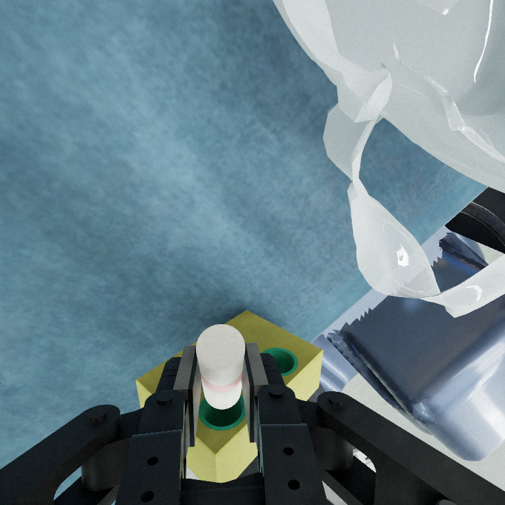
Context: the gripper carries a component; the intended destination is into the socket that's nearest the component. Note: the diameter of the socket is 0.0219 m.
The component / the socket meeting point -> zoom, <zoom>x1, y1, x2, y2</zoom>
<zoom>100, 230, 350, 480</zoom>
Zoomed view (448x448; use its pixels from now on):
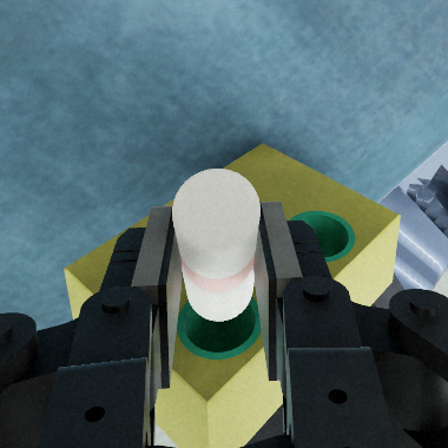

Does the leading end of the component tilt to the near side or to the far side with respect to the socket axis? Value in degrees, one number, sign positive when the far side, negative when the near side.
27.3

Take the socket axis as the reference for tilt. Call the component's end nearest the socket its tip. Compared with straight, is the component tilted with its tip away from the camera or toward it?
It's tilted with its tip away from the camera.
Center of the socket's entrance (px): (220, 320)
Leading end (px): (220, 286)
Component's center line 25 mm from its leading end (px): (218, 259)
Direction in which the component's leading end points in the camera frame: [-0.06, 0.62, 0.79]
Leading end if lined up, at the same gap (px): (218, 287)
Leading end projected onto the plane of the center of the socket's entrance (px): (221, 320)
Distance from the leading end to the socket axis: 0.5 mm
